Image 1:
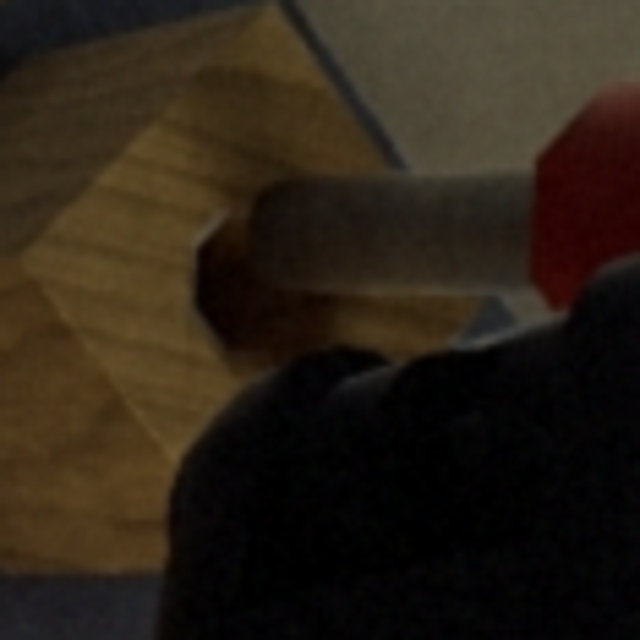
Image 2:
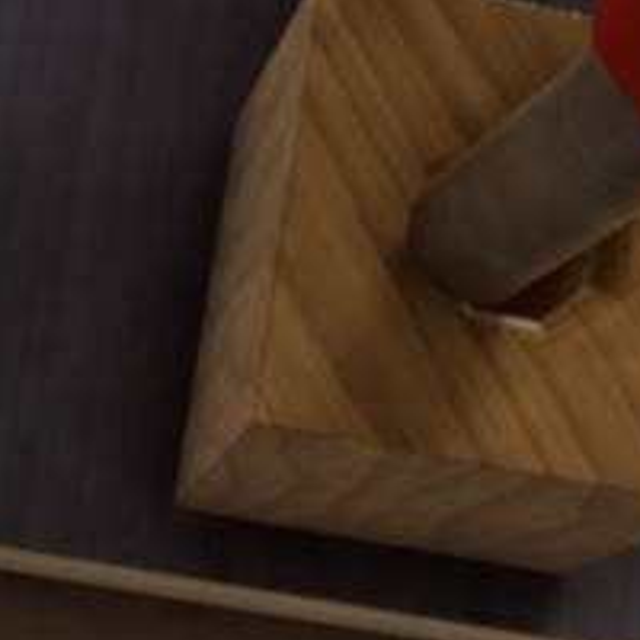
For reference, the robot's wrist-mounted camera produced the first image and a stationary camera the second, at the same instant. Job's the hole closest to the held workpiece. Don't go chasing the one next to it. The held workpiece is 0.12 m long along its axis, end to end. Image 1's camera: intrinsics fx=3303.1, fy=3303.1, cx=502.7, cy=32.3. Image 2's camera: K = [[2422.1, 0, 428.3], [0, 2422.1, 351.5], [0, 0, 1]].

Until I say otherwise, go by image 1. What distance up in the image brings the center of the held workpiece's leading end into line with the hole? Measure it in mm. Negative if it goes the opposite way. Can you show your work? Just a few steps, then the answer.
Leading end at [291, 233], hole at [265, 281]
Gap along the axis ≈ 1.0 mm
Pushed straight in, it lands at [283, 234]
Its miss has a component of 43.3 px up in the image
Scale that way ≈ 13.59 px/mm
Offset = 43.3 / 13.59 = 3.2 mm
=> -3.2

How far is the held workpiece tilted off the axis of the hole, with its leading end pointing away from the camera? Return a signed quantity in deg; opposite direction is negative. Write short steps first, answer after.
Leading end at [291, 233]
30 mm back along its center line: [539, 230]
If it were straight, that would be at [558, 196]
The difference has a component of 22.6 px closer to the camera
At about 11.25 px/mm, that's 22.6 / 11.25 = 2.0 mm
Its rear end leans asin(2.0 / 30) = 4° that way, so its leading end points farther from the camera
=> 4

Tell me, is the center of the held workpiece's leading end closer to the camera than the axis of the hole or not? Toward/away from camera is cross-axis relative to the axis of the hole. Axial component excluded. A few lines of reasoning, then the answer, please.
Image 1: leading end at [291, 233], hole at [265, 281]
Image 2: leading end at [470, 239], hole at [524, 231]
Let g be the gap along the axis, d the offset away from image 1's camera, and s the offset downward in image 1
s ≈ -3.2 mm
In image 1 it looks 2.3 mm out along the axis: 0.59 g + 0.81 d + 0.01 s = 2.3
In image 2 it looks -1.9 mm across the axis (down is positive): -1.0 d - 0.07 s = -1.9
Solving: g = 1.0 mm, d = 2.1 mm
=> no

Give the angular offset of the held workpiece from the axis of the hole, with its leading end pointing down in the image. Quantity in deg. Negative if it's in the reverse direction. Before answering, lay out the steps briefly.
Leading end at [291, 233]
30 mm back along its center line: [539, 230]
If it were straight, that would be at [558, 196]
The difference has a component of 31.7 px down in the image
At about 15.02 px/mm, that's 31.7 / 15.02 = 2.1 mm
Its rear end leans asin(2.1 / 30) = 4° that way, so its leading end points up in the image
=> -4
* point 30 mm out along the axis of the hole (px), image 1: [531, 247]
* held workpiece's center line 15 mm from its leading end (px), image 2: [563, 171]
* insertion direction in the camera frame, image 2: [-0.23, 0.21, 0.95]
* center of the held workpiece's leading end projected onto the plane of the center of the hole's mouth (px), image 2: [466, 243]

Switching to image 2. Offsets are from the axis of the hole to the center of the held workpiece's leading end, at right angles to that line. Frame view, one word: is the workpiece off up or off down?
down

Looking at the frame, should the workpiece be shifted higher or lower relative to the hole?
Higher

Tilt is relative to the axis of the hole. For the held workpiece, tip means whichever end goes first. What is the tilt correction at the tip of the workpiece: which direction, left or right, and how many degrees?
Right, 6°

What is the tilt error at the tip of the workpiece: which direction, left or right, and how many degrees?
Left, 6°
